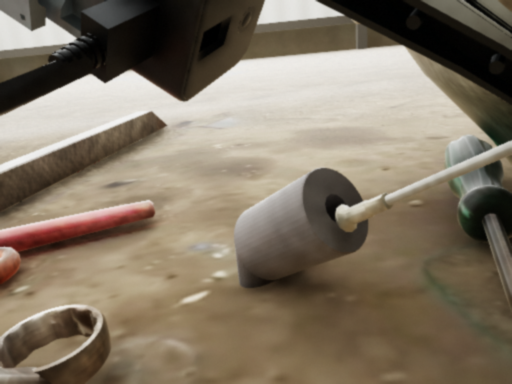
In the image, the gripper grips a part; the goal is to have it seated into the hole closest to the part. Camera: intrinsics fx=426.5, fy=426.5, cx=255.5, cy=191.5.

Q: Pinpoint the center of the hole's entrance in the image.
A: (337, 208)
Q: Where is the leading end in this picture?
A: (342, 220)
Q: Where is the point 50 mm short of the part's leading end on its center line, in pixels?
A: (494, 154)
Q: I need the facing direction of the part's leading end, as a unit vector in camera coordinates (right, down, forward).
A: [-0.58, 0.36, 0.73]
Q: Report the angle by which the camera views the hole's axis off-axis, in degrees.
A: 50°
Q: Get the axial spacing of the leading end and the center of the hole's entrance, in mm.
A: 1.7 mm
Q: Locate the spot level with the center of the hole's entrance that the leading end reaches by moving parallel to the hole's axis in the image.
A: (338, 221)
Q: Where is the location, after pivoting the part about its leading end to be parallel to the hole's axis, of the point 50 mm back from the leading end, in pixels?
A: (492, 154)
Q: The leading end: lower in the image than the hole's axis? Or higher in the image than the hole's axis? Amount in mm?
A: Lower, 4.0 mm
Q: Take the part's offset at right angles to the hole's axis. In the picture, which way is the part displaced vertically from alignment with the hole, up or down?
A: Down
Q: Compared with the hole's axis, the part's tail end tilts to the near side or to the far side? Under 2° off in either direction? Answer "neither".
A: neither
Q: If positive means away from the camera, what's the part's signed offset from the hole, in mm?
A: -2.3 mm
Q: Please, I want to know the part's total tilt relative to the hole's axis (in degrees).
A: 1°
